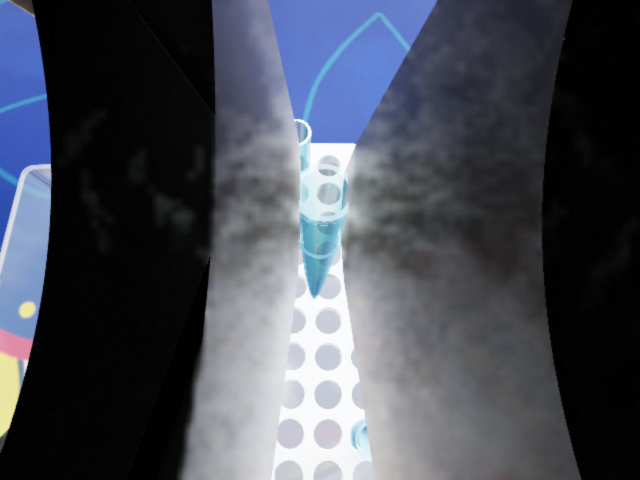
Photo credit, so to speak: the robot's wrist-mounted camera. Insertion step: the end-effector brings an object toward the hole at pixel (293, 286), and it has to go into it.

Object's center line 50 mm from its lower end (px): [319, 240]

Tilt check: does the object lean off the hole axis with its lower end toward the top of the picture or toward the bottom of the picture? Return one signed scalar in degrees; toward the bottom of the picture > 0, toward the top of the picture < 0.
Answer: 0

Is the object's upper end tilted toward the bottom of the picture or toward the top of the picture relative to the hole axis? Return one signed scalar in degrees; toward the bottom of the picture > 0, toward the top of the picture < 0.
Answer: 0
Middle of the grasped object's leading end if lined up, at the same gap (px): [293, 283]

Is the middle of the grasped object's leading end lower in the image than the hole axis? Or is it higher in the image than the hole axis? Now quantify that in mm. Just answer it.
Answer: Lower, 4.0 mm

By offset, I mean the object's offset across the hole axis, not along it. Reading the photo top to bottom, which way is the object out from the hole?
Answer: Toward the bottom

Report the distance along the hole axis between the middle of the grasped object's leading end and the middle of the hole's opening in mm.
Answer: Can't tell exactly from nearly end-on: about 0 to 14 mm. A look from the side would help.

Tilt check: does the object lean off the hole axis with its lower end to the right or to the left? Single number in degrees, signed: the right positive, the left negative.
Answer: -1
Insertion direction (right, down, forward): [-0.01, 0.34, 0.94]
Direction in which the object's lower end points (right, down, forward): [-0.03, 0.34, 0.94]
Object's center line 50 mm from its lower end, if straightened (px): [314, 240]
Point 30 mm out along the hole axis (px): [288, 256]
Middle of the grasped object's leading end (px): [314, 297]
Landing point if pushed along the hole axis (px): [314, 299]
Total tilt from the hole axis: 1°
